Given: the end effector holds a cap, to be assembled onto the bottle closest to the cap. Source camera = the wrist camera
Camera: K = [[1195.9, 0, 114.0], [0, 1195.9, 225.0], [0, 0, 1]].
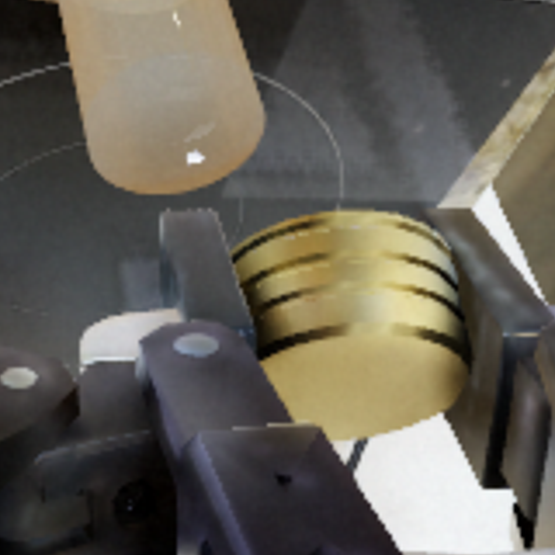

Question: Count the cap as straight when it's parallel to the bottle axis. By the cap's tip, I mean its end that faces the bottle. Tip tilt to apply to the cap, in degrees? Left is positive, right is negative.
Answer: +8°
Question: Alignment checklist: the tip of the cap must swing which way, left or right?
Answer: left
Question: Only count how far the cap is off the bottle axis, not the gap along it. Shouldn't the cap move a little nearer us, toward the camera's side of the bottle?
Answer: Yes
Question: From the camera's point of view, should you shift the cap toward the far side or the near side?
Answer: The near side
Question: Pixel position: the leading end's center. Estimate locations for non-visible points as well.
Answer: [330, 277]
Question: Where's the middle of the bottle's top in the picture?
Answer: [176, 136]
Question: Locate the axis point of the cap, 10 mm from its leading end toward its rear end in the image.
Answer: [340, 344]
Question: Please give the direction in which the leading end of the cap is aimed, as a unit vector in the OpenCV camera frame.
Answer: [-0.03, -0.82, 0.57]
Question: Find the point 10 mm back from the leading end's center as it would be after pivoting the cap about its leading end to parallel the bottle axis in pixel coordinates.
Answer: [352, 341]
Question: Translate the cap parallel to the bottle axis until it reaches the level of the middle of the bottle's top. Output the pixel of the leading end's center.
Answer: [285, 145]
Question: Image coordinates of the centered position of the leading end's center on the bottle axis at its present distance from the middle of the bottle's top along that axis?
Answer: [212, 271]
